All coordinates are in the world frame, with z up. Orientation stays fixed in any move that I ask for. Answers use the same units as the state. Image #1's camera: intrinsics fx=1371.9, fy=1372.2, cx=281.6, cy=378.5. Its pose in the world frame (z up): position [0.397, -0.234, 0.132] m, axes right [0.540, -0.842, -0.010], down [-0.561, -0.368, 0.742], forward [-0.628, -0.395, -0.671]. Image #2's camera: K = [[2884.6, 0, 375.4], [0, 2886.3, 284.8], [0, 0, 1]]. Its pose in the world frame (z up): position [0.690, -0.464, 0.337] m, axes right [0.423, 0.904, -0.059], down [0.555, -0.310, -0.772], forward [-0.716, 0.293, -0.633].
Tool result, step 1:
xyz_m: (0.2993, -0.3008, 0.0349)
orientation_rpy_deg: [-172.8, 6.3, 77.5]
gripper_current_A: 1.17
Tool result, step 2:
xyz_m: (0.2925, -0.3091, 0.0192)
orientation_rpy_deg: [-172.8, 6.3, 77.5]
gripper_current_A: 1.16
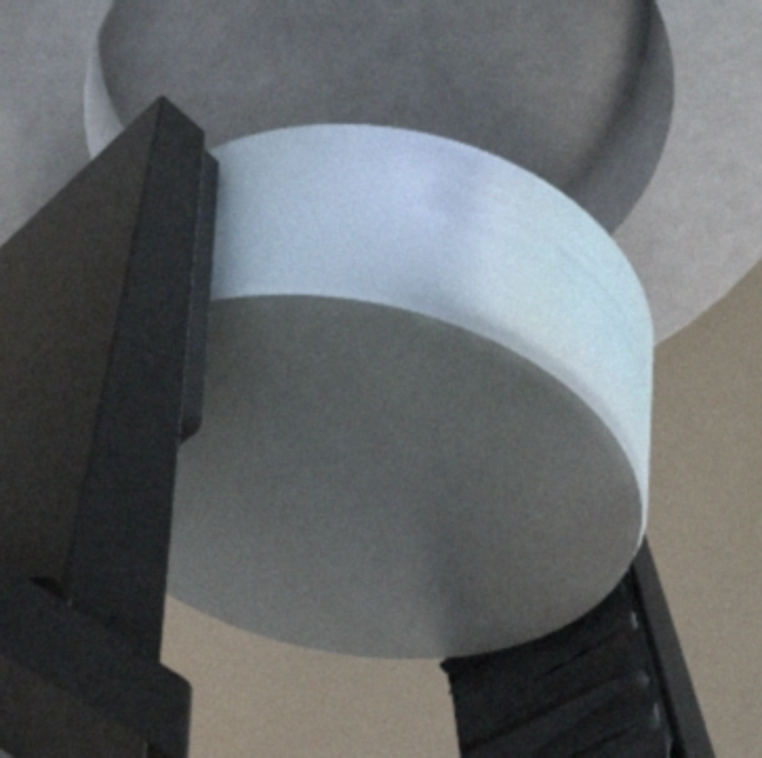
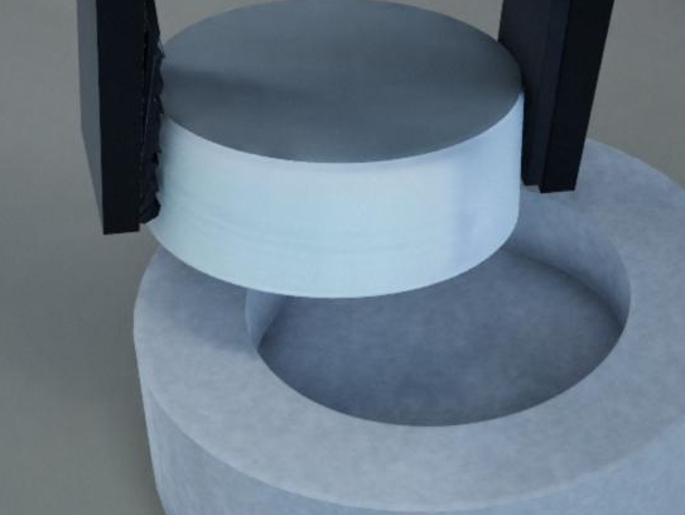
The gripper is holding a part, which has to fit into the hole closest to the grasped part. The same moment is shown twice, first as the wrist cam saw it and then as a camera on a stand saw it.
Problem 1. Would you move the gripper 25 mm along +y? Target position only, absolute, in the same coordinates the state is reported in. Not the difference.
(0.2925, -0.2841, 0.0192)
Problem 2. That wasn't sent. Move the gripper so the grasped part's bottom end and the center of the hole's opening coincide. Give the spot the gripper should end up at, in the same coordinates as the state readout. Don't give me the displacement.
(0.3112, -0.2970, 0.0057)
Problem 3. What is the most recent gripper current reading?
1.16 A
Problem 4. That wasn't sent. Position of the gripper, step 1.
(0.2993, -0.3008, 0.0349)
